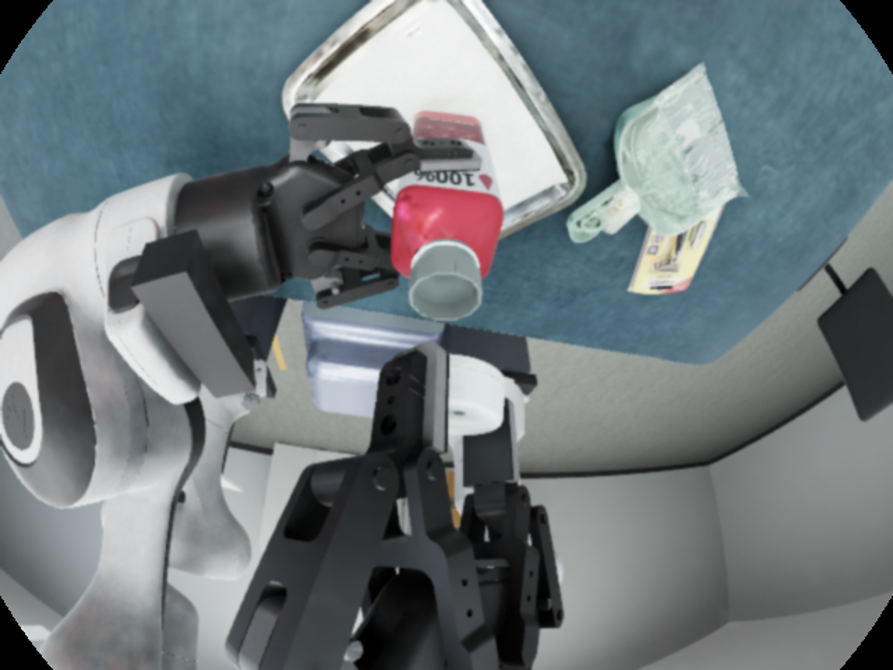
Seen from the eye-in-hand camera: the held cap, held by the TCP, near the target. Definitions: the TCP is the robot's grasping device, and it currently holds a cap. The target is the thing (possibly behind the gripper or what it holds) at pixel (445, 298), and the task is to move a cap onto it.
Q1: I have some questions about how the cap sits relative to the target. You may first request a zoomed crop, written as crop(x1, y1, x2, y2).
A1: crop(340, 220, 620, 500)
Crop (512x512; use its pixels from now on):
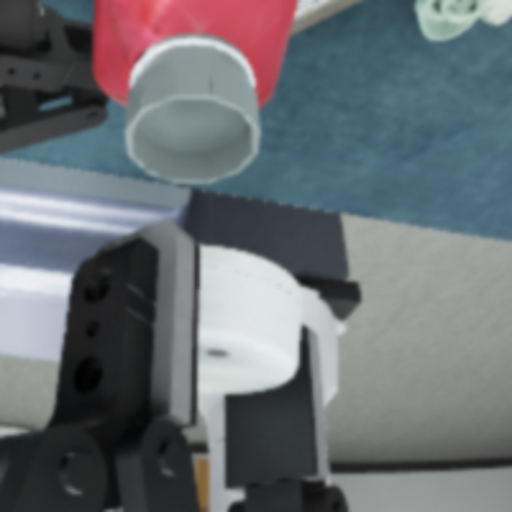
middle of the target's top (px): (192, 142)
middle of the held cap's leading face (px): (206, 289)
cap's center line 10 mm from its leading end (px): (201, 333)
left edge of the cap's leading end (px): (112, 279)
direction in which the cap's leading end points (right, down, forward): [0.11, -0.85, 0.52]
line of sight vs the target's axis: 48 degrees
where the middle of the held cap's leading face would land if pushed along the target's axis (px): (205, 136)
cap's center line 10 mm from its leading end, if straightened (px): (206, 331)
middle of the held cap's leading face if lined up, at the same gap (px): (191, 295)

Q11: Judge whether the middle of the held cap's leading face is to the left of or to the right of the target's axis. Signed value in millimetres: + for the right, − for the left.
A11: 3.3

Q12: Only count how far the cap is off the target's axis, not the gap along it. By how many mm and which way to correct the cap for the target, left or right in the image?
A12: 3.3 mm left

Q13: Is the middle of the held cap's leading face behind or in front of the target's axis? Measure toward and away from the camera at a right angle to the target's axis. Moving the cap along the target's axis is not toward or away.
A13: in front

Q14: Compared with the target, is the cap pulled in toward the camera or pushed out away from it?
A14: Pulled in

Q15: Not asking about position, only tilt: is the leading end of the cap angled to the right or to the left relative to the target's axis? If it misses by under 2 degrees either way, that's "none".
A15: right

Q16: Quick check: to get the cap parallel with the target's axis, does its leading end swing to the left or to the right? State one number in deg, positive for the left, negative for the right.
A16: 6

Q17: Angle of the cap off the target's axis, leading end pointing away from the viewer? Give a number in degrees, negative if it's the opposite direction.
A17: -4

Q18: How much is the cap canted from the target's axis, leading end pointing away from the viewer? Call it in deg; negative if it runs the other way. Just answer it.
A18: -4
